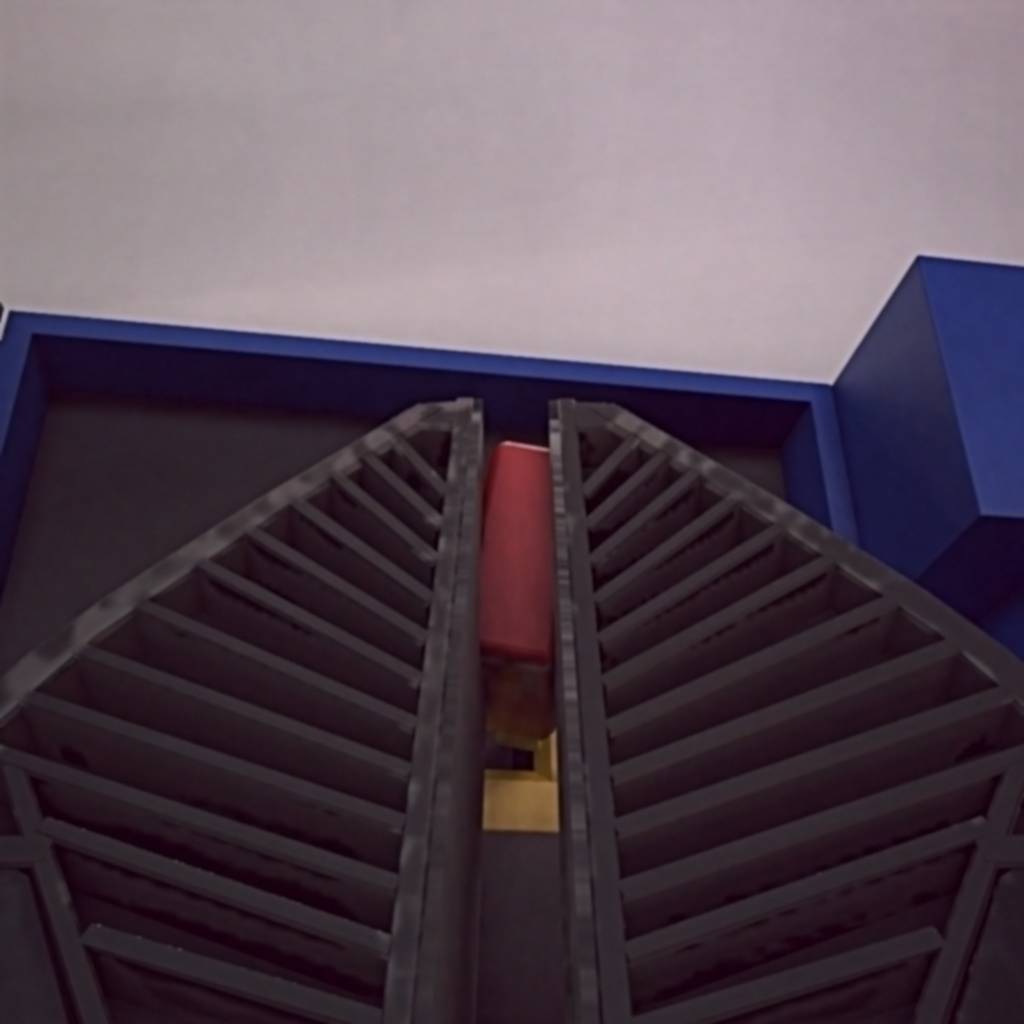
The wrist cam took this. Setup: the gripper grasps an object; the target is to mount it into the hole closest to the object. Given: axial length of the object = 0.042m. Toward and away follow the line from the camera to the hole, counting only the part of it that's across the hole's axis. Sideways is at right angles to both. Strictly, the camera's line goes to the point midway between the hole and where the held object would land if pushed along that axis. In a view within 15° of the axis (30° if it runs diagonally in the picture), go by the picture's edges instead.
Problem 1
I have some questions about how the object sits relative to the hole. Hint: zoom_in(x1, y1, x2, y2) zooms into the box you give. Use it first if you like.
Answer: zoom_in(300, 350, 800, 850)
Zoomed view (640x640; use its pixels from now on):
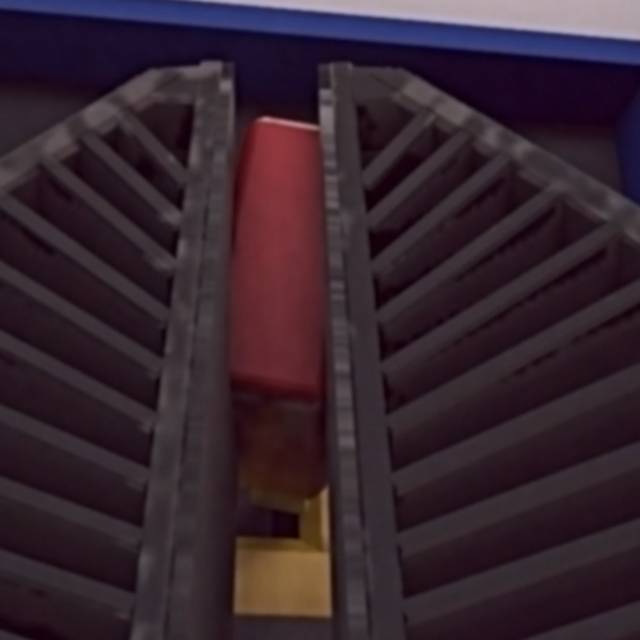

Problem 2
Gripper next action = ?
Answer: Tilt the object's top 6 deg to the right and 11 deg further from the camera, pivoting on its bottom. Twist it 11 deg anticlockwise, as seen from its top. Move the object 1 mm to the left and 1 mm nearer to the camera. Then push it straight in.

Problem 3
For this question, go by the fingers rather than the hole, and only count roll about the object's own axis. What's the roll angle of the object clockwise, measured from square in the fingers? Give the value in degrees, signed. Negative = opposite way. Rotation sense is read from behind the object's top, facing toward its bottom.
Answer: 11
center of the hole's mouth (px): (266, 455)
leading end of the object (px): (292, 439)
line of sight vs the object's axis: 14 deg
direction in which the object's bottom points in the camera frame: [0.02, 0.39, 0.92]
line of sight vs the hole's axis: 22 deg
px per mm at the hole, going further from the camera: 11.6
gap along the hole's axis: 3 mm
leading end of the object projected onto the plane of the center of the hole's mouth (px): (286, 451)
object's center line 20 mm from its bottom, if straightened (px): (340, 332)
